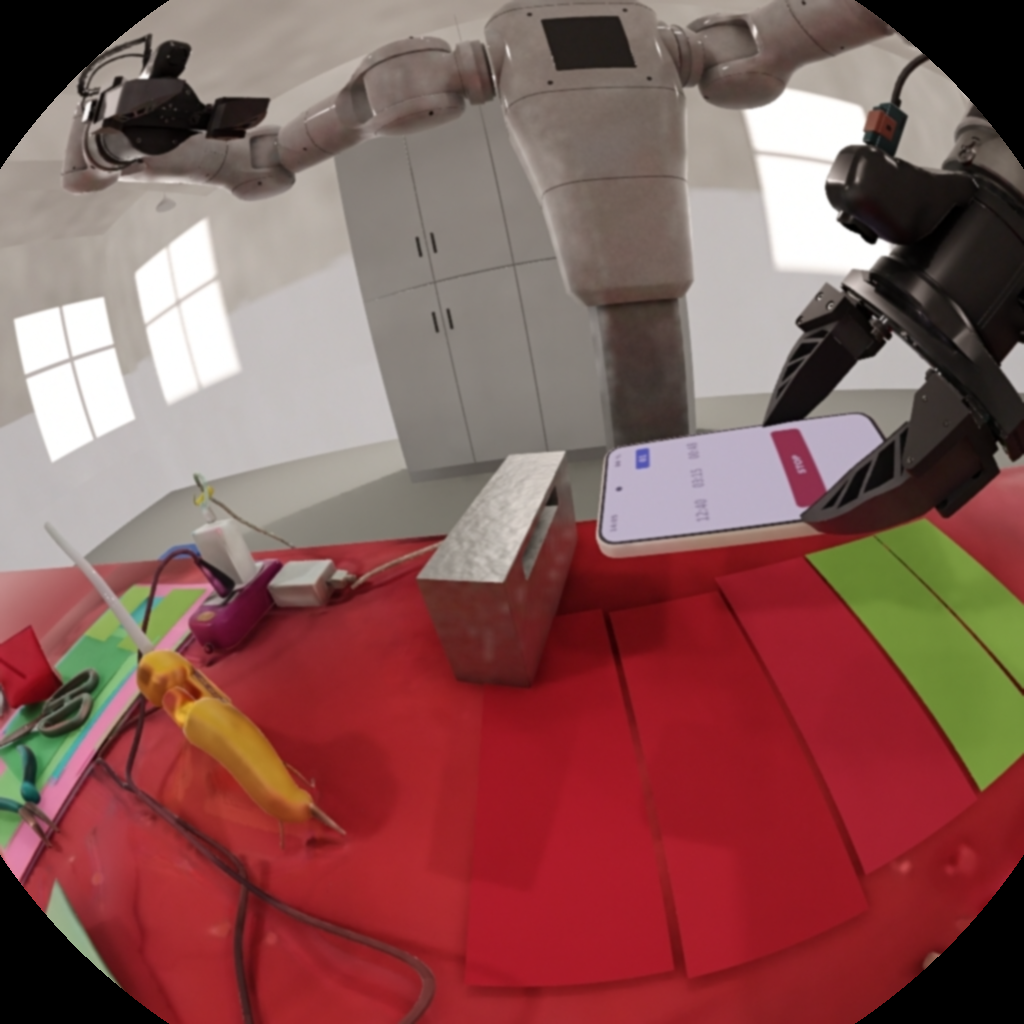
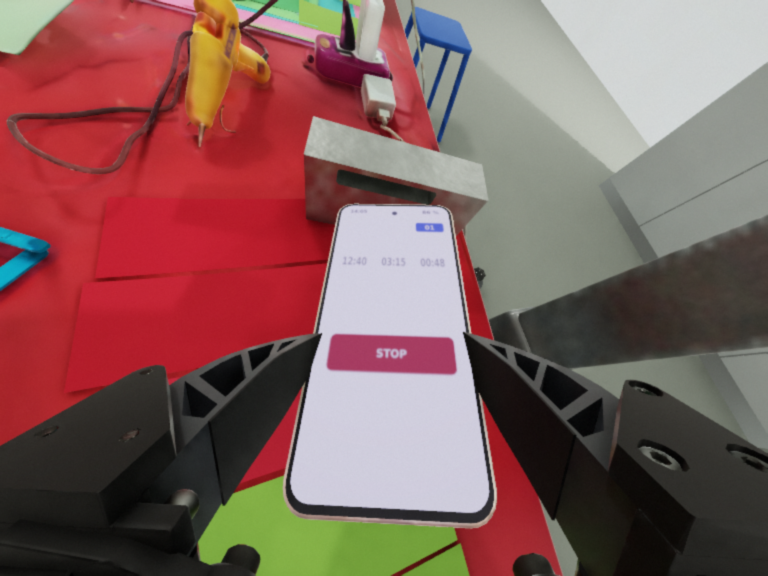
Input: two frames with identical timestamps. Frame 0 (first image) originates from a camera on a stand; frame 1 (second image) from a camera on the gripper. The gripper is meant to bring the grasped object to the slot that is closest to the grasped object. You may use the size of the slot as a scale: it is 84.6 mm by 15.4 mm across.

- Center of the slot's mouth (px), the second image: x=387, y=188
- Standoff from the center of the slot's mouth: 35.6 mm
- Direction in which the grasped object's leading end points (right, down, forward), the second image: [0.04, -0.84, 0.53]
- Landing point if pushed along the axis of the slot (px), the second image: x=395, y=173
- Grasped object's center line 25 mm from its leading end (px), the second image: x=394, y=233
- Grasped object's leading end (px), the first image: x=601, y=498
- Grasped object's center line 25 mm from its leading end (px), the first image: x=646, y=492
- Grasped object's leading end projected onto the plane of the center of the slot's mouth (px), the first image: x=539, y=500
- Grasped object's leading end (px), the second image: x=394, y=208
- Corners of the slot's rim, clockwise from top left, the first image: x=555, y=483, x=558, y=504, x=526, y=583, x=521, y=558
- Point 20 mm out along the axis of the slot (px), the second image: x=386, y=206

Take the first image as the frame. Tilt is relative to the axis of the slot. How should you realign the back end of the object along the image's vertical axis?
Tilt it down

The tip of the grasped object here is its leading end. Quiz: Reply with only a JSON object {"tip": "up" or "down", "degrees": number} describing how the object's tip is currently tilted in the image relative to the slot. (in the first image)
{"tip": "down", "degrees": 6}

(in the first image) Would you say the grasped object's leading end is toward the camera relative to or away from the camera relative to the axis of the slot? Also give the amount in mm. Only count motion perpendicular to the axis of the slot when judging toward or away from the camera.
6.2 mm toward

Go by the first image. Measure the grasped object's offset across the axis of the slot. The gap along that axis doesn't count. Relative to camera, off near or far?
Near

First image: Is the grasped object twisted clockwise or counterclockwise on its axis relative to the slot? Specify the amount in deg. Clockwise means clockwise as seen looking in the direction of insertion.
16° counterclockwise
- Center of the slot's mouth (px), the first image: x=542, y=527
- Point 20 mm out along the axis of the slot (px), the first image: x=576, y=526

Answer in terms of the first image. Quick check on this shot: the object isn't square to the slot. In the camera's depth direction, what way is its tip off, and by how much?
Away from the camera, 6°

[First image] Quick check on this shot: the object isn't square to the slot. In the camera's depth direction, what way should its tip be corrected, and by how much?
Toward the camera, 6°
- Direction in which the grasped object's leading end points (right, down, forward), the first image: [-0.90, 0.12, 0.42]

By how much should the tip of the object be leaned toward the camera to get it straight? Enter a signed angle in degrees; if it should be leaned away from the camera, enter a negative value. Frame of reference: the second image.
8°

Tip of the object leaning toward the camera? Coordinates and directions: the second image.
No
